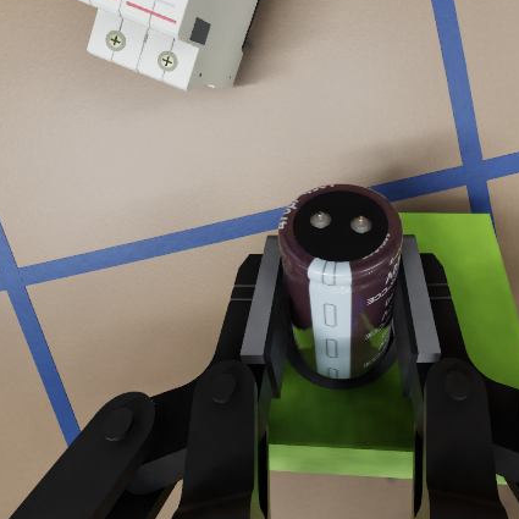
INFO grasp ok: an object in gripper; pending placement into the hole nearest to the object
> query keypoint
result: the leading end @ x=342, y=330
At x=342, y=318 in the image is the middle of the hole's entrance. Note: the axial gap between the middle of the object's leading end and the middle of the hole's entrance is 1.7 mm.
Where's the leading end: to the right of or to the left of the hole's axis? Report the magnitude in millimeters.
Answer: Left, 0.8 mm

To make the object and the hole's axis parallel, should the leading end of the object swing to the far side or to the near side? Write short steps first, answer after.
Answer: Leading end at x=342, y=330
50 mm back along its center line: x=340, y=223
If it were straight, that would be at x=329, y=236
The difference has a component of 12.1 px to the far side
At about 3.33 px/mm, that's 12.1 / 3.33 = 3.6 mm
Its tail end leans asin(3.6 / 50) = 4° that way, so its leading end points to the near side
So: Far side

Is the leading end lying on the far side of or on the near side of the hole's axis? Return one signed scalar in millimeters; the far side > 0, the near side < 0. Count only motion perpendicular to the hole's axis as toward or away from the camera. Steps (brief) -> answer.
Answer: Leading end at x=342, y=330, hole at x=342, y=318
Gap along the axis ≈ 1.7 mm
Pushed straight in, it lands at x=342, y=332
Its miss has a component of 13.8 px to the near side
Scale that way ≈ 2.98 px/mm
Offset = 13.8 / 2.98 = 4.6 mm
So: -4.6

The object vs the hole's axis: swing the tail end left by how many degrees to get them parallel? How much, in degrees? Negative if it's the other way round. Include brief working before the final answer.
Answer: Leading end at x=342, y=330
50 mm back along its center line: x=340, y=223
If it were straight, that would be at x=329, y=236
The difference has a component of 13.3 px right
At about 4.15 px/mm, that's 13.3 / 4.15 = 3.2 mm
Its tail end leans asin(3.2 / 50) = 4° that way, so its leading end points left
So: 4

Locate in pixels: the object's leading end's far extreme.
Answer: x=336, y=289

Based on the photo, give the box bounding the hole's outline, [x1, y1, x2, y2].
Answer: [290, 271, 396, 376]

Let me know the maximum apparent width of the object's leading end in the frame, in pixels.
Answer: 95 px

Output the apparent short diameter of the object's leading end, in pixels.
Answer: 91 px

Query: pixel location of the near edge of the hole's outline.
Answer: x=350, y=375

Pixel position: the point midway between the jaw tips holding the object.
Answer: x=341, y=270

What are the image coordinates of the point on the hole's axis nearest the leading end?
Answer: x=342, y=316
